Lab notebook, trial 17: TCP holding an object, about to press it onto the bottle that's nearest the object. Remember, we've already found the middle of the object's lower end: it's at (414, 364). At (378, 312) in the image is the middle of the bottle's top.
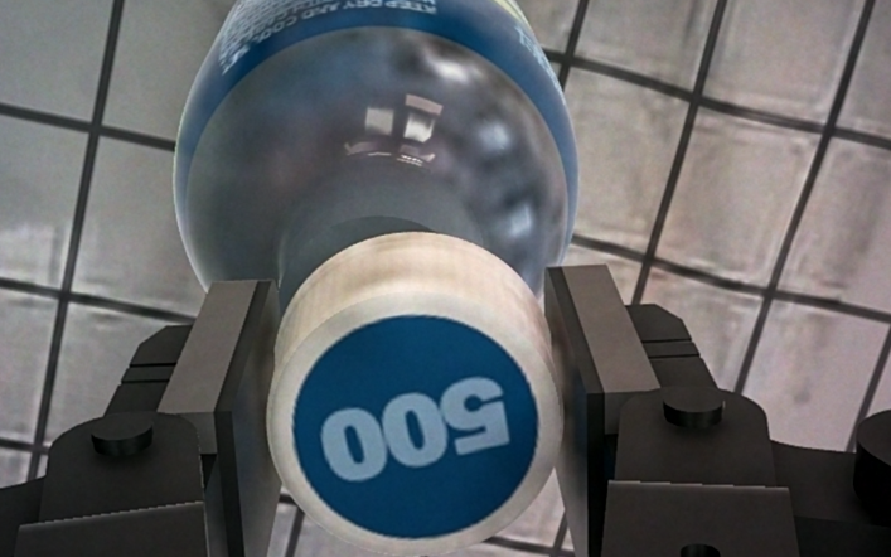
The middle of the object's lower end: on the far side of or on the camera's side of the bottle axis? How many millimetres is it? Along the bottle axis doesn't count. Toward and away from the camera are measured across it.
0.1 mm to the far side

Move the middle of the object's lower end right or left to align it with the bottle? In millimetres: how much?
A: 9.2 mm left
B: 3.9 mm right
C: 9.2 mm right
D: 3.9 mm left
D

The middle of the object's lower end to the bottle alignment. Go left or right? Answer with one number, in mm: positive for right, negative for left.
-3.9

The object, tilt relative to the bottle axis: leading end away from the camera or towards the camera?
Away

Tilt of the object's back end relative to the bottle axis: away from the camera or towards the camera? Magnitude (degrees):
2° towards

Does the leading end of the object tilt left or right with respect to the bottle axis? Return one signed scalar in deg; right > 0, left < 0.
+1

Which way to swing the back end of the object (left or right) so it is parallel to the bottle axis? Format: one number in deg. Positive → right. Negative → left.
+1
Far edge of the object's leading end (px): (418, 489)
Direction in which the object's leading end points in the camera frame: [-0.04, -0.30, 0.95]
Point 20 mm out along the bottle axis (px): (379, 384)
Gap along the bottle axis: 14.9 mm
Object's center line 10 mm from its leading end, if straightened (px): (416, 404)
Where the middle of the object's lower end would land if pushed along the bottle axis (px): (411, 312)
